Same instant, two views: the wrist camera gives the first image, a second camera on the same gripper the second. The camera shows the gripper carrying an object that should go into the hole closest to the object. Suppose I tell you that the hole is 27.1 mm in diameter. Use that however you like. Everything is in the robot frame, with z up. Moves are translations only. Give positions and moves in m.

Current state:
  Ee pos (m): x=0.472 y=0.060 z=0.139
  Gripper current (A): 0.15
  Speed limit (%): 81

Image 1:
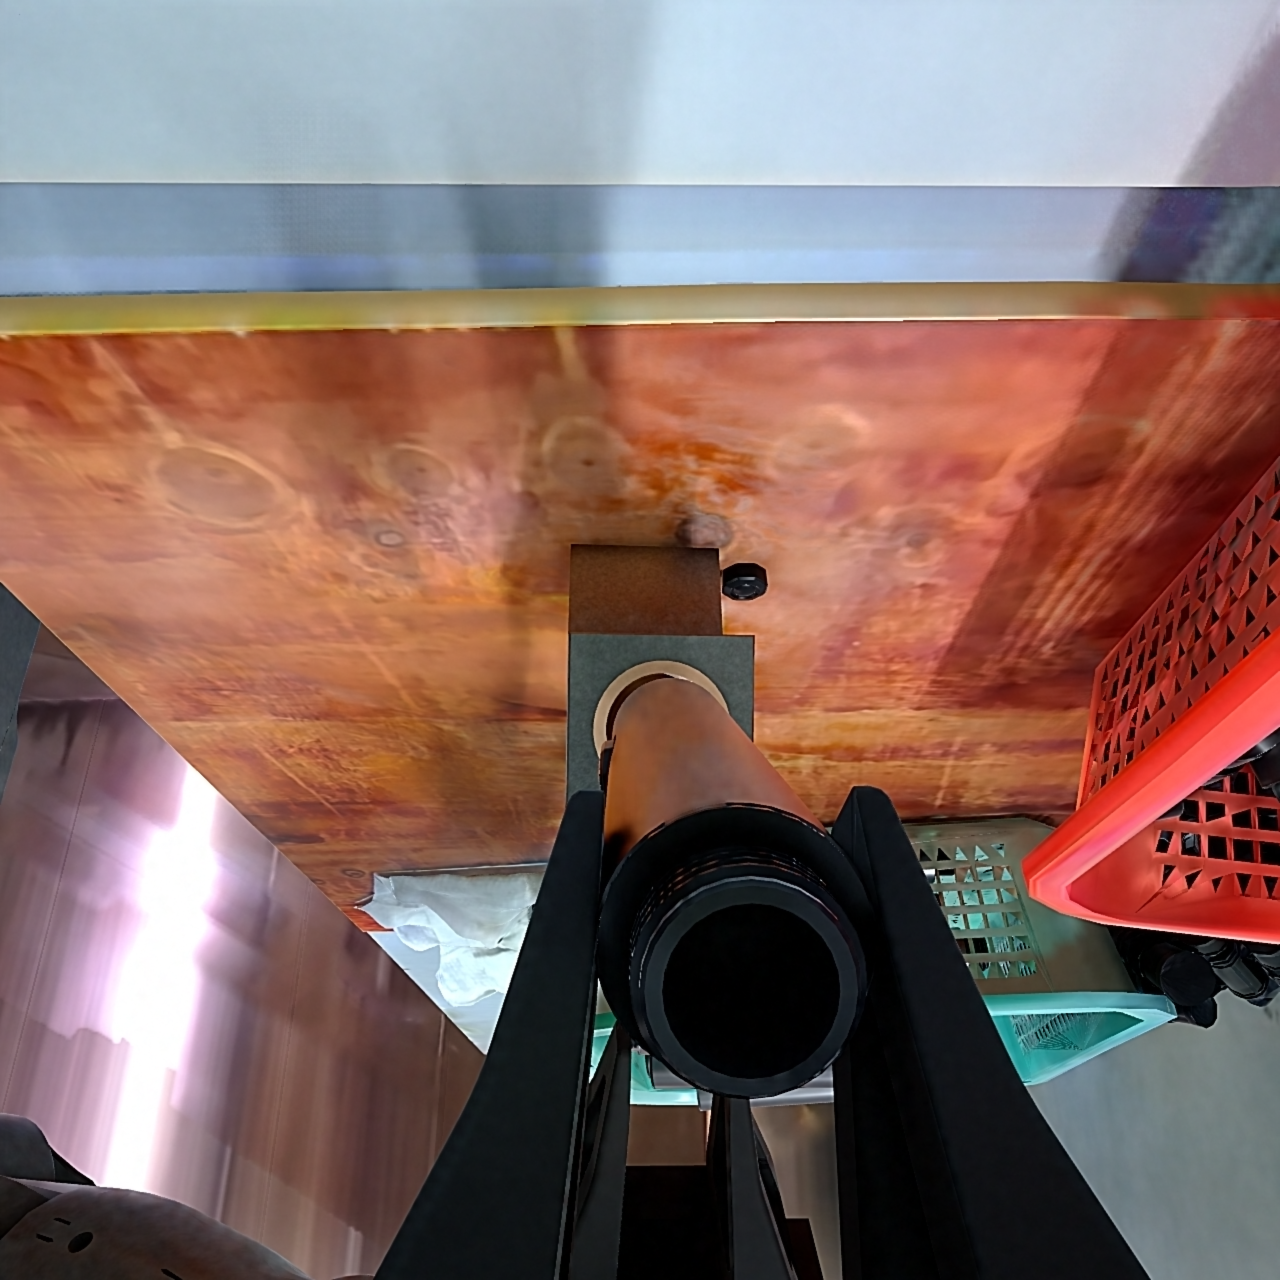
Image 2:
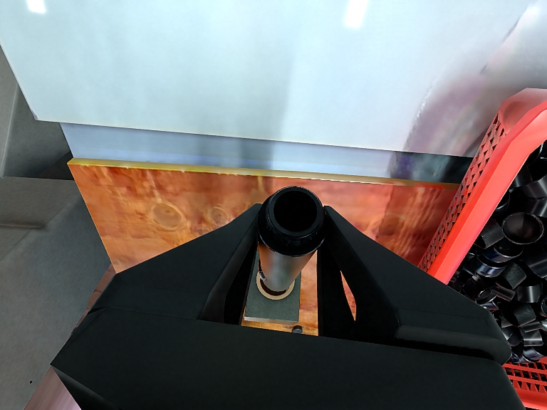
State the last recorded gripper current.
0.15 A
